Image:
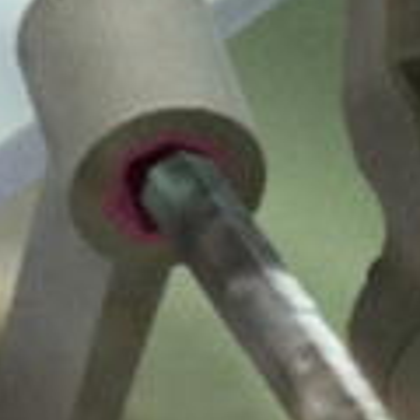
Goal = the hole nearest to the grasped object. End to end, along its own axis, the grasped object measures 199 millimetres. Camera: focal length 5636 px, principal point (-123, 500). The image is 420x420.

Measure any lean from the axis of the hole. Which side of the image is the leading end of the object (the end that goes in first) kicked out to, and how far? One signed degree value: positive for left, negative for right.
8°

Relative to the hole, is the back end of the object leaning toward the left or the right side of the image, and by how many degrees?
Toward the right side, 8 degrees

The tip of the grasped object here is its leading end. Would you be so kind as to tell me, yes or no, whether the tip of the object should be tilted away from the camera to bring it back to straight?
Yes

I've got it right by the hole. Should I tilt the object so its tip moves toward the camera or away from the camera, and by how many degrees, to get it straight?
Tip away from the camera, 3°

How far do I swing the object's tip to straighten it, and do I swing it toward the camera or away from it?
3°, away from the camera

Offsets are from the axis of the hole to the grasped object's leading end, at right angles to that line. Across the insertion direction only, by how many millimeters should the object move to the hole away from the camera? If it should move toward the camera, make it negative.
+4.2 mm

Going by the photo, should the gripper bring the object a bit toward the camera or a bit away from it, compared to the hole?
A bit away from the camera, 4.2 mm.
